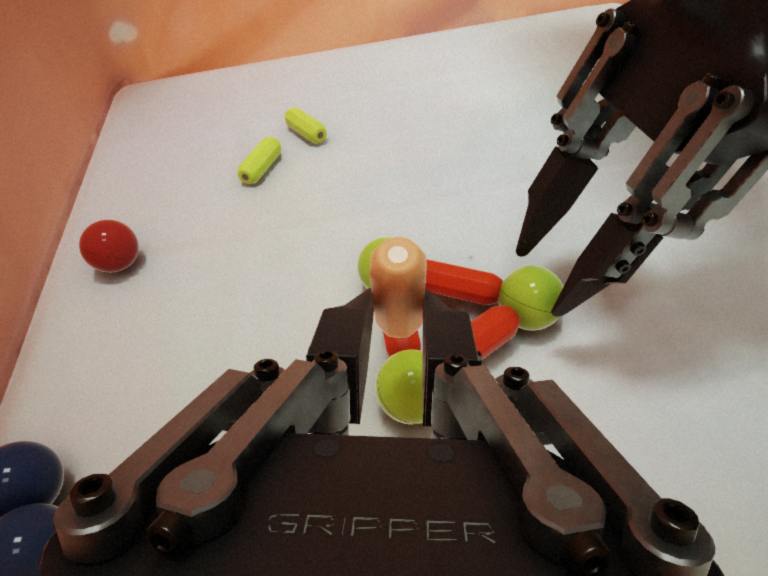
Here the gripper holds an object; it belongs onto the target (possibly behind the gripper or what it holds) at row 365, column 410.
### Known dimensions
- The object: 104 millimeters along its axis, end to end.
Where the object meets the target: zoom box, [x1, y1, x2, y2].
[330, 230, 500, 400]
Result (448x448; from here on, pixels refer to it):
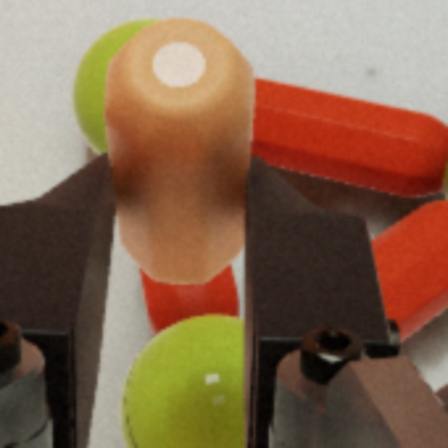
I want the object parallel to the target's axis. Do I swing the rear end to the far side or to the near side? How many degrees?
far side, 16.6 deg
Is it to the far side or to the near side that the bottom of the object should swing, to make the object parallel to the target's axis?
near side
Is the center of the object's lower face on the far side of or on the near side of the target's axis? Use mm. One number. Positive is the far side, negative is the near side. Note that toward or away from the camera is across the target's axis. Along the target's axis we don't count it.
2.4
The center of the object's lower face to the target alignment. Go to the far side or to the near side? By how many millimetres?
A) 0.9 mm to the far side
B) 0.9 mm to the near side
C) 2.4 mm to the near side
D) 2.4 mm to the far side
C
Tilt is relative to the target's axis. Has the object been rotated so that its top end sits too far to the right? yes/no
yes
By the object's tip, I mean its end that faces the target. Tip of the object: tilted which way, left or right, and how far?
1.7° to the left
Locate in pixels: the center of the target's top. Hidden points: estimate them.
(211,355)
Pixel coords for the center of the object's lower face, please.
(184,307)
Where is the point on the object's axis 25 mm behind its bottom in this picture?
(183,247)
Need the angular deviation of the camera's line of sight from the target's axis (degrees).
35.5 deg
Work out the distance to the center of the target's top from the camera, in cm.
23.0 cm
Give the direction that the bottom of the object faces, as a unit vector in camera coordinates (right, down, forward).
[0.04, 0.46, 0.89]
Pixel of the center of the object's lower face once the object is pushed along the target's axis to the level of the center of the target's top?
(188,346)
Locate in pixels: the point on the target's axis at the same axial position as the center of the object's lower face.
(208,317)
